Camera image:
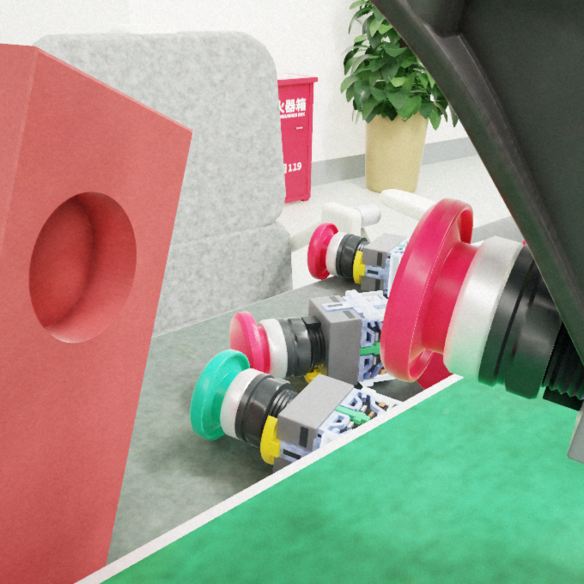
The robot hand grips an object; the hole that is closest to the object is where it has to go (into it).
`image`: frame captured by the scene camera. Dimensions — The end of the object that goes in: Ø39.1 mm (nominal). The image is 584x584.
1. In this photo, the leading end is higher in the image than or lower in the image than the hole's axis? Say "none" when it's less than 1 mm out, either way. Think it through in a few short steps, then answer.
Leading end at (406, 284), hole at (87, 268)
Gap along the axis ≈ 86.6 mm
Pushed straight in, it lands at (87, 220)
Its miss has a component of 47.2 px toward the top of the picture
Scale that way ≈ 3.84 px/mm
Offset = 47.2 / 3.84 = 12.3 mm
So: Higher
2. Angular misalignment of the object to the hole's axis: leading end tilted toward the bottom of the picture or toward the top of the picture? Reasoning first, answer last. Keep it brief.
Leading end at (406, 284)
30 mm back along its center line: (548, 328)
If it were straight, that would be at (552, 313)
The difference has a component of 15.3 px toward the bottom of the picture
At about 5.11 px/mm, that's 15.3 / 5.11 = 3.0 mm
Its rear end leans asin(3.0 / 30) = 6° that way, so its leading end points toward the top of the picture
So: Up
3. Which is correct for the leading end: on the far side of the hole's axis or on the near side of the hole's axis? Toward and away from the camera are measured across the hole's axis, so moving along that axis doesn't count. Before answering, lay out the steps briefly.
Leading end at (406, 284), hole at (87, 268)
Gap along the axis ≈ 86.6 mm
Pushed straight in, it lands at (87, 220)
Its miss has a component of 9.8 px to the near side
Scale that way ≈ 2.64 px/mm
Offset = 9.8 / 2.64 = 3.7 mm
So: Near side
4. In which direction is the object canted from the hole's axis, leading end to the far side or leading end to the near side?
Near side
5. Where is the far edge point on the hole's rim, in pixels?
(134, 276)
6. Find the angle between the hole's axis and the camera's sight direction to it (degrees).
50
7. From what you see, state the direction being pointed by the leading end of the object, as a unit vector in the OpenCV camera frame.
[-0.89, -0.31, 0.33]
